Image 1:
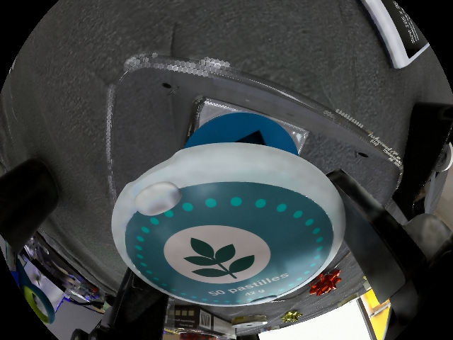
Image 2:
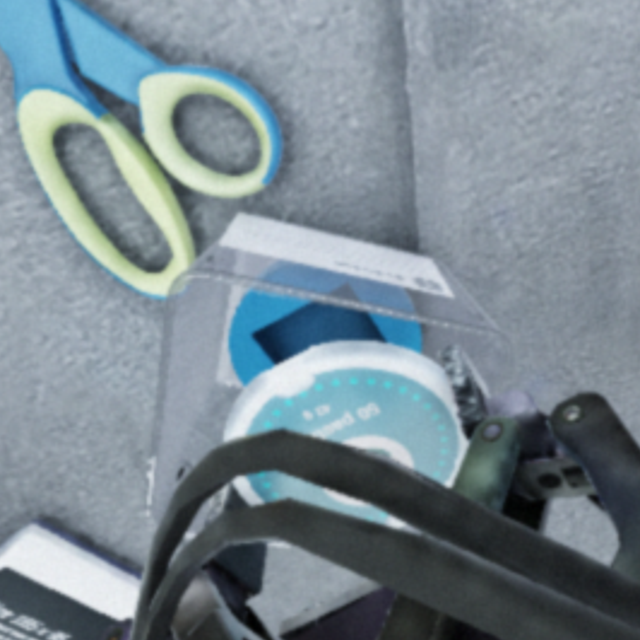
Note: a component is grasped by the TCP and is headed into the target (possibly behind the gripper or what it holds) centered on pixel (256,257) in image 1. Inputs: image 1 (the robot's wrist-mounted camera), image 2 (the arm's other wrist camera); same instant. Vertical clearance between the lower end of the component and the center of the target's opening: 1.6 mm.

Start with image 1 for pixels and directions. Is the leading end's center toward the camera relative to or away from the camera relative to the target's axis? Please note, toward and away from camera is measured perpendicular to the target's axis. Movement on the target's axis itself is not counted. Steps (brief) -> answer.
Image 1: leading end at [229, 260], target at [256, 257]
Image 2: leading end at [353, 445], target at [323, 440]
Let g be the gap along the axis, d the offset away from image 1's camera, and s the offset to the right in image 1
s ≈ -9.2 mm
In image 1 it looks -0.4 mm out along the axis: 0.84 g + 0.54 d + 0.05 s = -0.4
In image 2 it looks 1.5 mm out along the axis: 0.66 g - 0.74 d + 0.15 s = 1.5
Solving: g = 1.6 mm, d = -2.4 mm
Answer: toward
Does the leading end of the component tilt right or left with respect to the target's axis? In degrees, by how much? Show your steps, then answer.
Leading end at [229, 260]
10 mm back along its center line: [230, 286]
If it were straight, that would be at [230, 286]
The difference has a component of 0.1 px left
At about 3.42 px/mm, that's 0.1 / 3.42 = 0.0 mm
Its tail end leans asin(0.0 / 10) = 0° that way
Answer: 0°
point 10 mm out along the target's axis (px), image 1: [260, 282]
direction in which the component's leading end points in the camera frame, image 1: [-0.01, -0.43, 0.90]
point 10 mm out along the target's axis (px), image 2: [322, 462]
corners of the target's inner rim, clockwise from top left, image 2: [178, 272], [515, 343], [420, 553], [148, 528]
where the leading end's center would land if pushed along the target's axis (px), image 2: [353, 441]
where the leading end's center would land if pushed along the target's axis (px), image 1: [229, 256]
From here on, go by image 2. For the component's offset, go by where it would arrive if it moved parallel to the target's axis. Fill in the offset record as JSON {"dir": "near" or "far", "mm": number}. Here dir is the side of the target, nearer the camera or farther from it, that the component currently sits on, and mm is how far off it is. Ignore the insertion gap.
{"dir": "far", "mm": 1.0}
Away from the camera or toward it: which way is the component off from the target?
away
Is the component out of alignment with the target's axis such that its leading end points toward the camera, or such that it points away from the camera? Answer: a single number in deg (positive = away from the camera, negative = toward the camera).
0
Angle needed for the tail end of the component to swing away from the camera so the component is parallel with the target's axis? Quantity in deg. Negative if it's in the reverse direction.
0
